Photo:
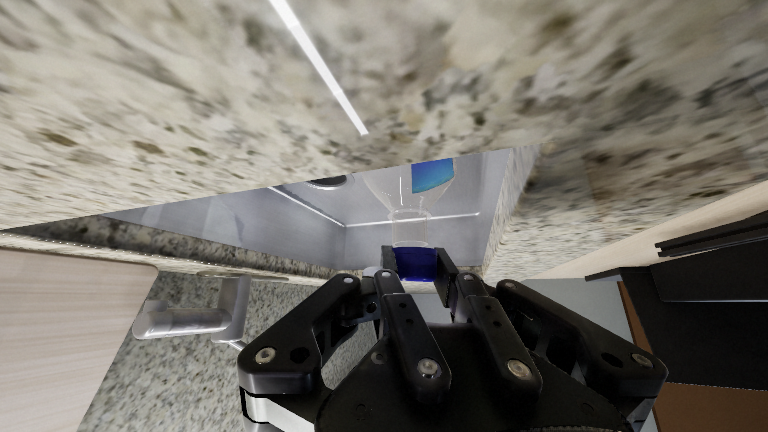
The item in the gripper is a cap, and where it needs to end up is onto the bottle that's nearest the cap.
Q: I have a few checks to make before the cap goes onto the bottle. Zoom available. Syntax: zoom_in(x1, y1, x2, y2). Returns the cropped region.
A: zoom_in(350, 220, 450, 320)
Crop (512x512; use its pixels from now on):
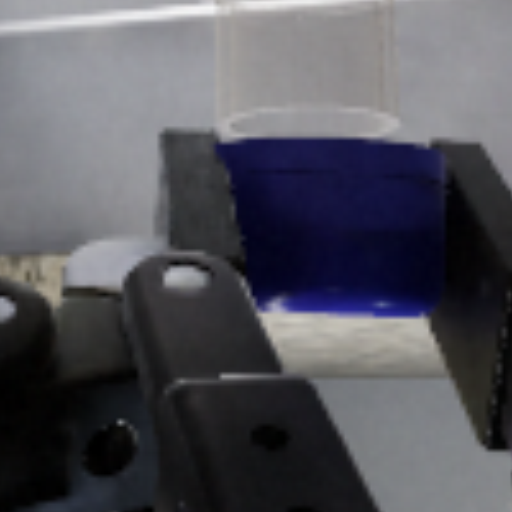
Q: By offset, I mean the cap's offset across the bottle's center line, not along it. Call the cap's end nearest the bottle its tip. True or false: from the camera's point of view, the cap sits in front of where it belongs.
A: True
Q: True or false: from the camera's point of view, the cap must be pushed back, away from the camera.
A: True
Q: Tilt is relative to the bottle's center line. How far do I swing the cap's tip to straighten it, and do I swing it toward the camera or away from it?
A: 4°, away from the camera
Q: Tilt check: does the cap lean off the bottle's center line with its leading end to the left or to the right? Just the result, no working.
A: Right
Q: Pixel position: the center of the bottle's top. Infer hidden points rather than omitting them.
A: [308, 126]
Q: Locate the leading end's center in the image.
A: [325, 151]
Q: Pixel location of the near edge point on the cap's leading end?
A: [325, 136]
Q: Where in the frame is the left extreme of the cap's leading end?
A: [207, 148]
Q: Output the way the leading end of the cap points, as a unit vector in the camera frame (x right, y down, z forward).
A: [0.04, -0.97, 0.24]
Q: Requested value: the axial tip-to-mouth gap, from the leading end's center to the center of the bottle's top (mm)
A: 6.2 mm
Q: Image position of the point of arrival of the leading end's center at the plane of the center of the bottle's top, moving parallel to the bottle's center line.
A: [324, 103]
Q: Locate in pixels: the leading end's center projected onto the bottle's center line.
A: [309, 170]
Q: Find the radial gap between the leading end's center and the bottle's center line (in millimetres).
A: 13.8 mm
